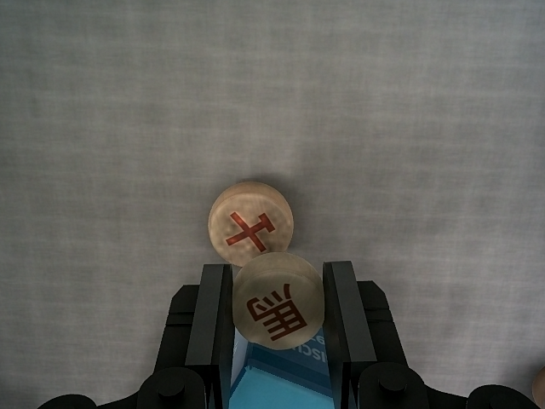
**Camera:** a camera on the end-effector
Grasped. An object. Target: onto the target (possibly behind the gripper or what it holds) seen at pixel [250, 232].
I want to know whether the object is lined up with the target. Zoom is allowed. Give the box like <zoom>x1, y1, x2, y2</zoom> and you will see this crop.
<zoom>190, 190, 390, 390</zoom>
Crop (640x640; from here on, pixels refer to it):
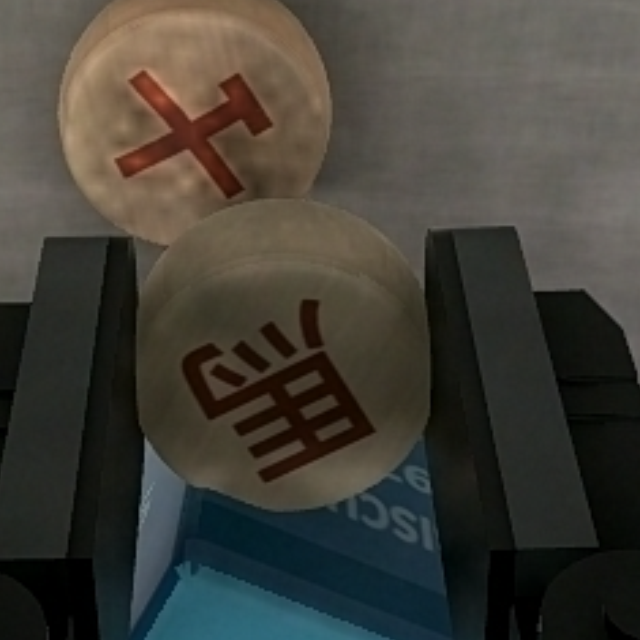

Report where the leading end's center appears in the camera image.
(281, 321)

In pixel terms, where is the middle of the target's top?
(193, 135)

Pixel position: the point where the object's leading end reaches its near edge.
(285, 192)

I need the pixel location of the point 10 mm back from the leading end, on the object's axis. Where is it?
(283, 388)

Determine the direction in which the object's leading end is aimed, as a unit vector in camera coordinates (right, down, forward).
[-0.01, -0.39, 0.92]

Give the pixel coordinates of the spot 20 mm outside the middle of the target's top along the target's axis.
(186, 244)

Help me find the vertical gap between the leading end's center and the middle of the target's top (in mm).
15.8 mm

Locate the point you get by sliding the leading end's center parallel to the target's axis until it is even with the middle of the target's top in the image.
(278, 230)

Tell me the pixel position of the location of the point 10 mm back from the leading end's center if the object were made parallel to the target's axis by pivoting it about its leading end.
(283, 387)

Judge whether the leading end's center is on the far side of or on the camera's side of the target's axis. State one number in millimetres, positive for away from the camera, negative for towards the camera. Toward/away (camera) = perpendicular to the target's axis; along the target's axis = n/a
9.6

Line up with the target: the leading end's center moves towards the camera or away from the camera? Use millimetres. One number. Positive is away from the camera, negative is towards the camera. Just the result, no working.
-9.6

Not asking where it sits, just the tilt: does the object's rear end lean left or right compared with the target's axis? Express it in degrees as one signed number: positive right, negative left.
0

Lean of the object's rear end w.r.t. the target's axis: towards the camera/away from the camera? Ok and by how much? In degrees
0 degrees

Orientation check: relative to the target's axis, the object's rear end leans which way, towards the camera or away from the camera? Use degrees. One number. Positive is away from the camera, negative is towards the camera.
0

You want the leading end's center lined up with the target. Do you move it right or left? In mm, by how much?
Left, 8.0 mm

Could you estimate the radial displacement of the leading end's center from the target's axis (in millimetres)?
12.5 mm
